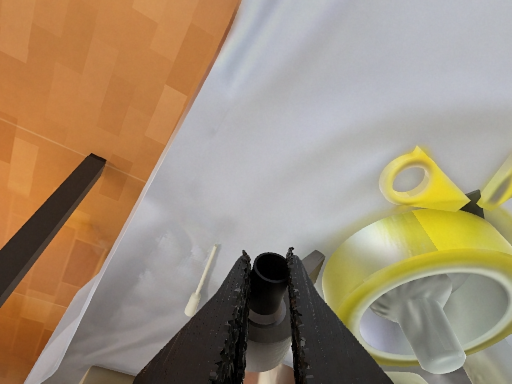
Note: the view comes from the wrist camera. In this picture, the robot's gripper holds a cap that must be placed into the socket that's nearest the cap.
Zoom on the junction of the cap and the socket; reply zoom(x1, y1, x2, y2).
zoom(220, 230, 320, 330)
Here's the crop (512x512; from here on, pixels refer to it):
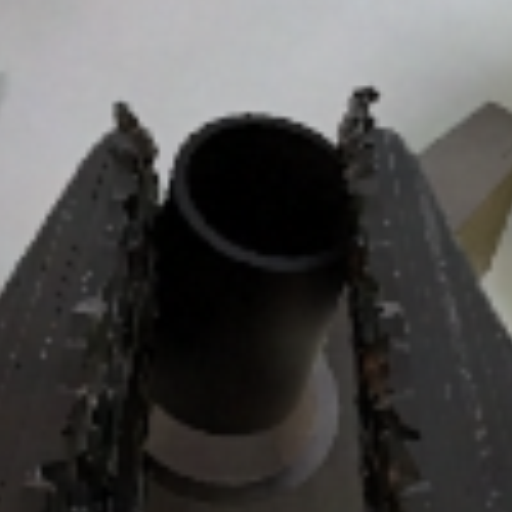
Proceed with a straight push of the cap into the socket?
No. Move the cap 1.9 mm towards the camera. Then slide it straight in.
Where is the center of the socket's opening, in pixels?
(217, 389)
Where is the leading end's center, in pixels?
(217, 360)
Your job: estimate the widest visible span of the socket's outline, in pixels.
207
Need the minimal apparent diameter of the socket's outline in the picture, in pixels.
174
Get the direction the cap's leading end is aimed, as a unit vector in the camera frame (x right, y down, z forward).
[-0.18, 0.81, 0.56]
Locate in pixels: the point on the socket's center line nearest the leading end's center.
(220, 378)
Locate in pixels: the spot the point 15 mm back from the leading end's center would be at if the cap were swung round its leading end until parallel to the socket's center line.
(243, 260)
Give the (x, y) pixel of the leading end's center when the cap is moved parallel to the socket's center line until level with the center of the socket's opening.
(215, 372)
